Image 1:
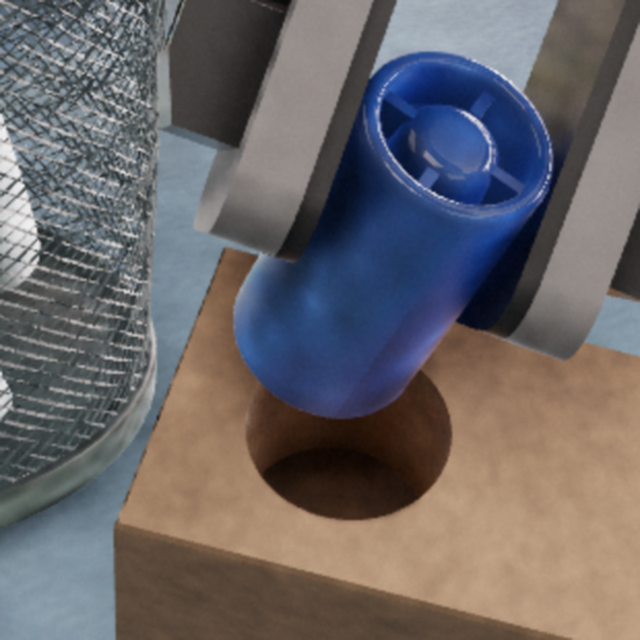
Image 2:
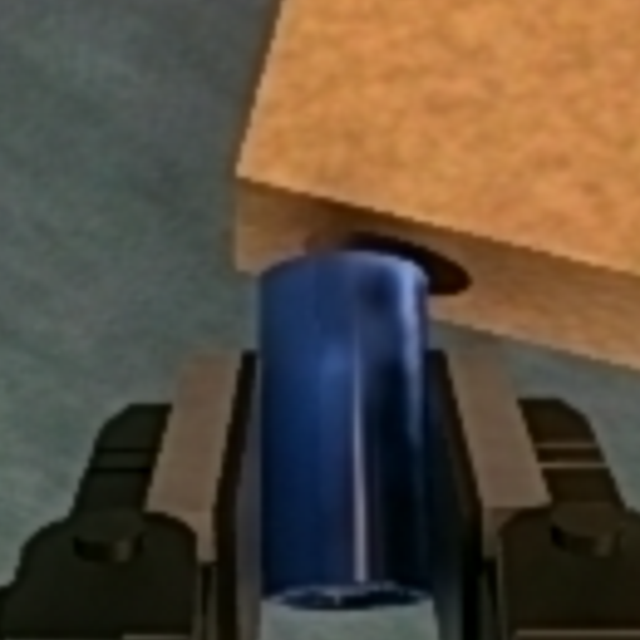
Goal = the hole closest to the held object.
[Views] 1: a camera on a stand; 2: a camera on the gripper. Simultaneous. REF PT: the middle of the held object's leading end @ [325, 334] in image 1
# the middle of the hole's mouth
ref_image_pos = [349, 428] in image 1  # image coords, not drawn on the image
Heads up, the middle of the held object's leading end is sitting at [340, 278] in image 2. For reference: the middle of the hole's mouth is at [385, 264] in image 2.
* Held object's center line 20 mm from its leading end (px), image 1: [410, 208]
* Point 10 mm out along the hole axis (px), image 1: [360, 365]
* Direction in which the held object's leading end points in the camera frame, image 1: [-0.44, 0.52, 0.73]
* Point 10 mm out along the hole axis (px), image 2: [363, 359]
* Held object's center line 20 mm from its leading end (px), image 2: [345, 486]
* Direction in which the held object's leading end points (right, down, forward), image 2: [-0.02, -0.93, 0.36]
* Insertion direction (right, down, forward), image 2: [0.24, -0.91, 0.34]
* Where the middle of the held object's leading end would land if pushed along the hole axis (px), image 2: [350, 237]
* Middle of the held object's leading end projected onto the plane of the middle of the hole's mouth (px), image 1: [321, 362]
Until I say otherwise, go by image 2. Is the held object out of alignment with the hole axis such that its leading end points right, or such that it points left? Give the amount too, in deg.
15 degrees left
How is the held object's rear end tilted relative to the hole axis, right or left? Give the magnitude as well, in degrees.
15 degrees right
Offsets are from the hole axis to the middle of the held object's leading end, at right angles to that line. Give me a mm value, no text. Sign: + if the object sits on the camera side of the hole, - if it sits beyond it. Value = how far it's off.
5.8
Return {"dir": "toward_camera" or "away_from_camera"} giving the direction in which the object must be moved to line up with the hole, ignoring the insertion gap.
{"dir": "away_from_camera"}
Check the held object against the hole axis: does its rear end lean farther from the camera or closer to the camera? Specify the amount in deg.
1 degree closer
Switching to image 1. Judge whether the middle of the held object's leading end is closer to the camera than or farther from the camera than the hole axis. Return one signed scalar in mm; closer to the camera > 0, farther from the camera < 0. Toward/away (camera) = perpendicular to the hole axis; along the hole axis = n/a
-6.2
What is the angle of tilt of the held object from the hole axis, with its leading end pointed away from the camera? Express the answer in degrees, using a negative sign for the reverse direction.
1
